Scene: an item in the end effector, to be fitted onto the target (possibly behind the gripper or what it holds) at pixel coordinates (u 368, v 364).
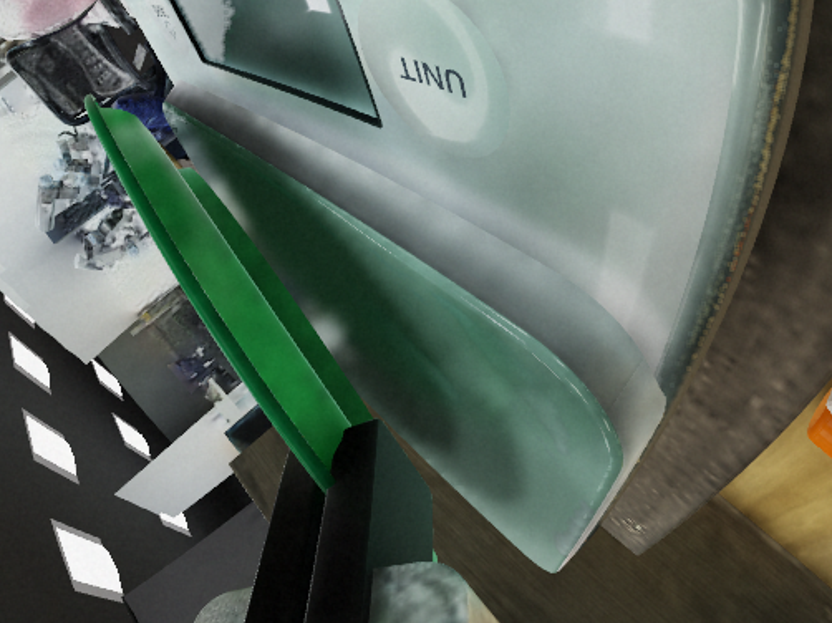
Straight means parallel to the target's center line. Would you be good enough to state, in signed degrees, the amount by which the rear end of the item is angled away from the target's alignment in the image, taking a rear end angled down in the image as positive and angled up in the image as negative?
-5°
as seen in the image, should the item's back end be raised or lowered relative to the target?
it should be lowered.
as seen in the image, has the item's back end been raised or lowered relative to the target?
it's been raised.
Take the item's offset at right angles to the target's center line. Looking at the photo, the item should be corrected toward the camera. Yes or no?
Yes
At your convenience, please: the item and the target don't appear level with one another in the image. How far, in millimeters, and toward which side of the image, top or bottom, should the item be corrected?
Toward the bottom, 22.3 mm
